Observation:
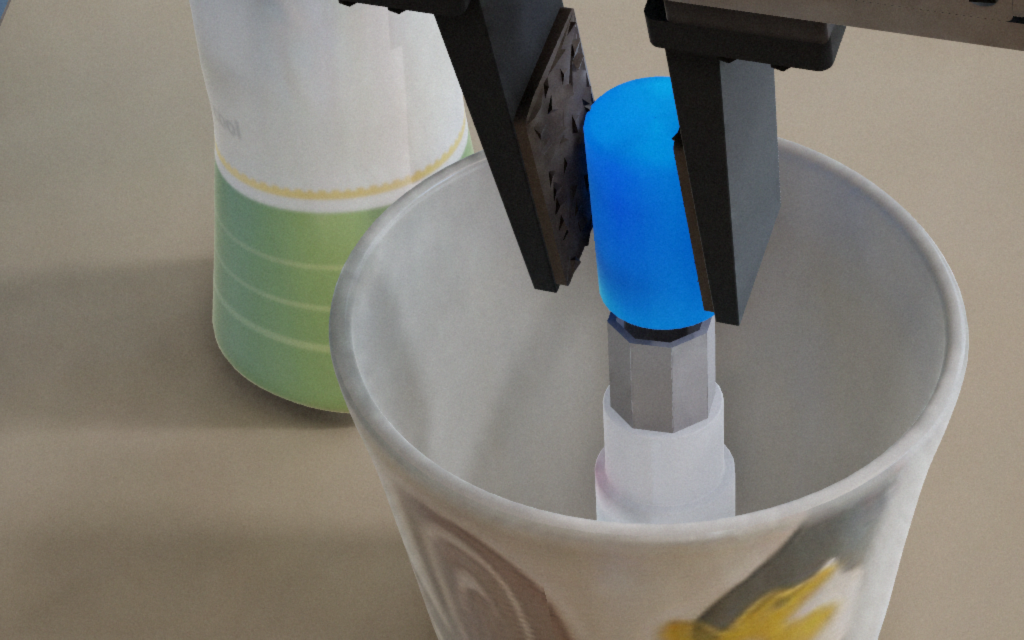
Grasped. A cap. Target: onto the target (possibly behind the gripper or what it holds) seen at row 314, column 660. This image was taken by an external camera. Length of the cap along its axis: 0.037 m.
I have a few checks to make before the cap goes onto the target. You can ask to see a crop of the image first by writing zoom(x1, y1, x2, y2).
zoom(430, 20, 870, 460)
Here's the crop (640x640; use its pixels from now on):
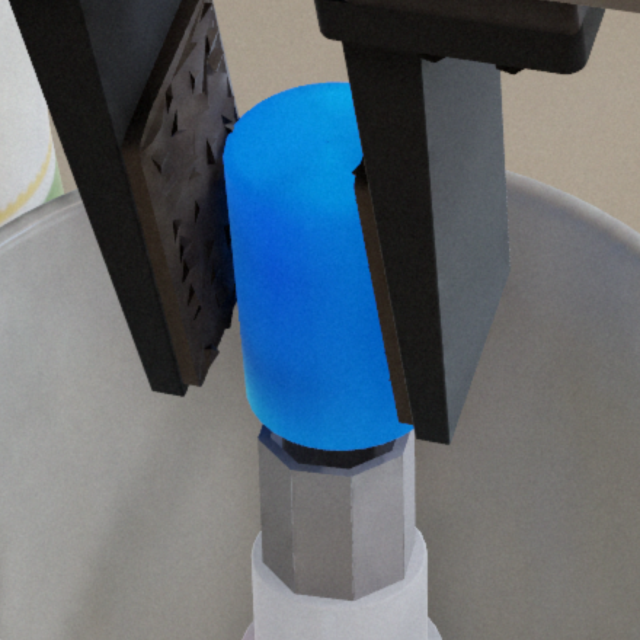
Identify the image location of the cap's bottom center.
[345, 383]
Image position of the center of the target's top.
[335, 427]
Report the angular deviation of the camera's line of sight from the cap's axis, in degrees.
48
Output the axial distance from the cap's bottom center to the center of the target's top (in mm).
3.0
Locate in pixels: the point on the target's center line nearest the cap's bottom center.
[335, 408]
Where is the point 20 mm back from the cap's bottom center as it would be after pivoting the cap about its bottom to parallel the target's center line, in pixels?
[342, 247]
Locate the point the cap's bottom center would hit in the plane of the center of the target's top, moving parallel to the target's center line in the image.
[346, 403]
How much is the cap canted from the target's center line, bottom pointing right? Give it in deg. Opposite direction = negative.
2
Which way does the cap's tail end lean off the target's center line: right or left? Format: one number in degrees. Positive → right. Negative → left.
-2
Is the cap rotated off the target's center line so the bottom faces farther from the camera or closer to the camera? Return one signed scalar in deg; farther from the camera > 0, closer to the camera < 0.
5
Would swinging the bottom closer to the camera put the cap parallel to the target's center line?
yes
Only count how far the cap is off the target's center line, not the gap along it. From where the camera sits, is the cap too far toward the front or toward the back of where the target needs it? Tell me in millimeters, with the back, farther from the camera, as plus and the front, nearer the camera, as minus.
+4.8 mm
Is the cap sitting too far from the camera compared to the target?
Yes
